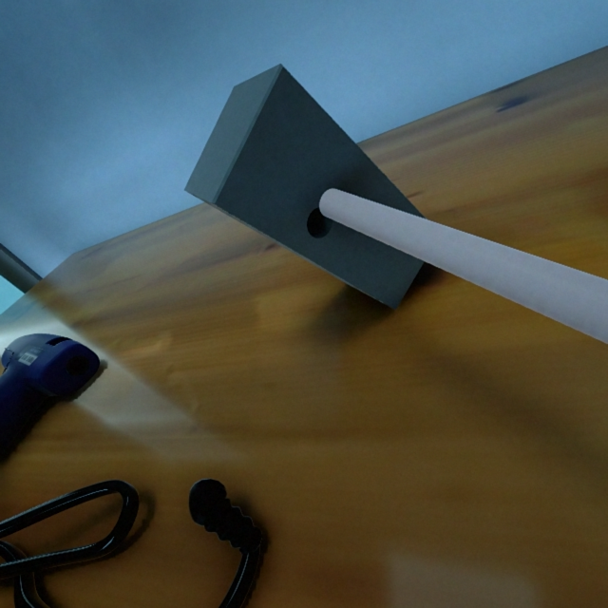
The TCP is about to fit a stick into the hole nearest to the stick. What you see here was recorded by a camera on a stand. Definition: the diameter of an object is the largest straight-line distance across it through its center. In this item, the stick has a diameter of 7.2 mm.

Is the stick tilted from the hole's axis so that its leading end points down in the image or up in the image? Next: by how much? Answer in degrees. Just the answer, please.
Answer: 5 deg up

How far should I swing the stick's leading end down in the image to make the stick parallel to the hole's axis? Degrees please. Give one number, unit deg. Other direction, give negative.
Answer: 5

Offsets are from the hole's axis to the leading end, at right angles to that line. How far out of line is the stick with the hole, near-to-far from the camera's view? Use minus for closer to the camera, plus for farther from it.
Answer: -2.8 mm

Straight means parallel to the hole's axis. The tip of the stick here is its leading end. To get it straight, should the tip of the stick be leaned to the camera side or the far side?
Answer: Lean it 4° to the far side.
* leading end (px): (329, 202)
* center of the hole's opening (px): (320, 222)
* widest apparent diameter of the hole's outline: 32 px
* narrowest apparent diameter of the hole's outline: 25 px
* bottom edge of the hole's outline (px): (316, 238)
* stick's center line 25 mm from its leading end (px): (402, 231)
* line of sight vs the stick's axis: 40 deg
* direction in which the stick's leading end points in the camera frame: [-0.54, -0.47, 0.70]
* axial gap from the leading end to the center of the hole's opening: 5.7 mm
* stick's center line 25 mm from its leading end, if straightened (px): (401, 218)
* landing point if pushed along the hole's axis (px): (317, 199)
